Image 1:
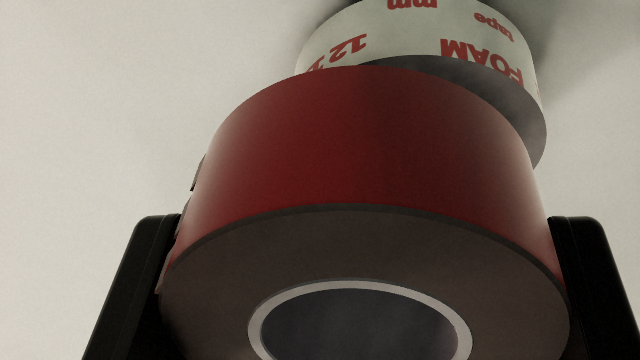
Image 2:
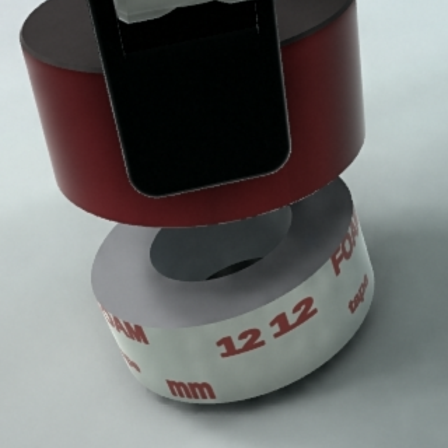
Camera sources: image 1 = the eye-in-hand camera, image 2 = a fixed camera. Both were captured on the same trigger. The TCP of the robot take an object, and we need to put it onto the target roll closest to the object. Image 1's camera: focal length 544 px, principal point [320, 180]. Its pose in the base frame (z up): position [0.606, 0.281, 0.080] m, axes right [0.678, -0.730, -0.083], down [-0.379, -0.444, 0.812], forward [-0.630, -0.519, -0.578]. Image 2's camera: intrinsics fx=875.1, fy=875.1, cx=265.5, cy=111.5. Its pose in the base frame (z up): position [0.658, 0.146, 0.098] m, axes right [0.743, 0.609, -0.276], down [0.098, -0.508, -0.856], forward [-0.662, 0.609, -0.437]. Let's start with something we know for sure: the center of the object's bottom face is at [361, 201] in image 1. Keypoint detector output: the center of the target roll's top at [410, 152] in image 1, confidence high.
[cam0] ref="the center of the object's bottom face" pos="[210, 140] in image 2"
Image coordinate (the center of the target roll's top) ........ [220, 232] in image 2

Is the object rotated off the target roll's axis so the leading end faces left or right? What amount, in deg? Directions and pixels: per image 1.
Left, 1°

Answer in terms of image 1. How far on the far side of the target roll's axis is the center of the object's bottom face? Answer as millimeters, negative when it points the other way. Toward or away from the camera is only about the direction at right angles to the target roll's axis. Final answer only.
-3

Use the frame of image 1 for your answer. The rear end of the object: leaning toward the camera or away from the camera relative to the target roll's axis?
Toward

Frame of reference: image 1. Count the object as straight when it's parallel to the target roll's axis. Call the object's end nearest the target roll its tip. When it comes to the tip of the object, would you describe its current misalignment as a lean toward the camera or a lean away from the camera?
Away
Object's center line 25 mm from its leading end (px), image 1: [356, 340]
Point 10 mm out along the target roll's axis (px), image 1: [411, 198]
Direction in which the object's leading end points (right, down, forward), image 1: [0.08, -0.70, 0.70]
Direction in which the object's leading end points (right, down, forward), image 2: [0.11, 0.89, 0.44]
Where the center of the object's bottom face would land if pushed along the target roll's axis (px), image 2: [233, 201]
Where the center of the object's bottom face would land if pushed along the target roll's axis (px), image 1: [364, 140]
